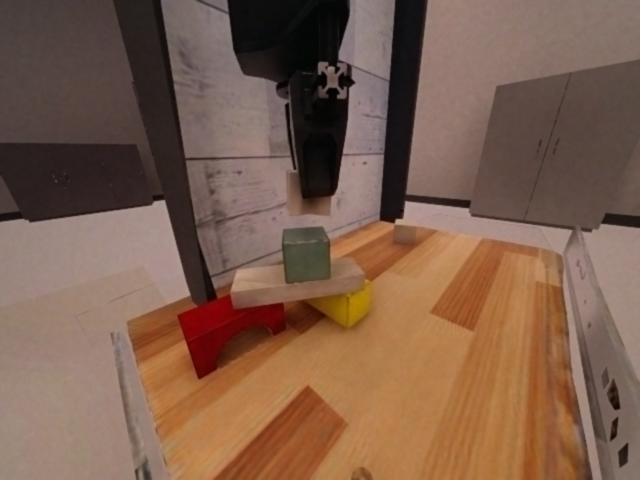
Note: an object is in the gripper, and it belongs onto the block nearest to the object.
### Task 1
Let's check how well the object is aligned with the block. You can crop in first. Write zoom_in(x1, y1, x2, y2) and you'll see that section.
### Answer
zoom_in(280, 170, 390, 280)
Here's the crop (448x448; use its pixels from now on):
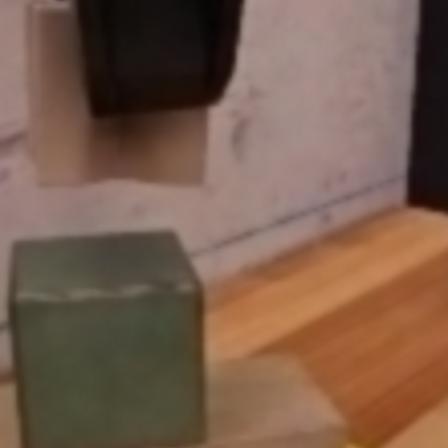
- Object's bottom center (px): (111, 168)
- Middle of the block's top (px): (99, 258)
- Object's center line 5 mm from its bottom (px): (111, 136)
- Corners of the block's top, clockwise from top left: (9, 238), (176, 226), (205, 282), (5, 297)
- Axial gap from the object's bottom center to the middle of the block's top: 15 mm
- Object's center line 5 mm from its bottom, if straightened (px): (109, 136)
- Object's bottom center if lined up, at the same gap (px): (94, 166)
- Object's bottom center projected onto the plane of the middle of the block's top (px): (116, 261)
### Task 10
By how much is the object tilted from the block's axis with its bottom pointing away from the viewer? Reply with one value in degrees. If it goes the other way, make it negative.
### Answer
-1
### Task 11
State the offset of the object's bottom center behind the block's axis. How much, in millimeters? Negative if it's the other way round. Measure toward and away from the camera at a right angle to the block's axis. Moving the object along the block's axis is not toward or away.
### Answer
-2
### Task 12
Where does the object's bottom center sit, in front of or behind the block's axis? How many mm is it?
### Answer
In front, 2 mm
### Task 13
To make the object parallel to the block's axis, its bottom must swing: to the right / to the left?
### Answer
Right
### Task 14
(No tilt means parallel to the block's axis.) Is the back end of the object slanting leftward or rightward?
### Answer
It slants rightward.
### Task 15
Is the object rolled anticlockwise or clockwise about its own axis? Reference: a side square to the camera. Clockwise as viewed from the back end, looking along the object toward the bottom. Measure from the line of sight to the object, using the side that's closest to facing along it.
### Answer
Anticlockwise
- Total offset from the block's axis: 3 mm
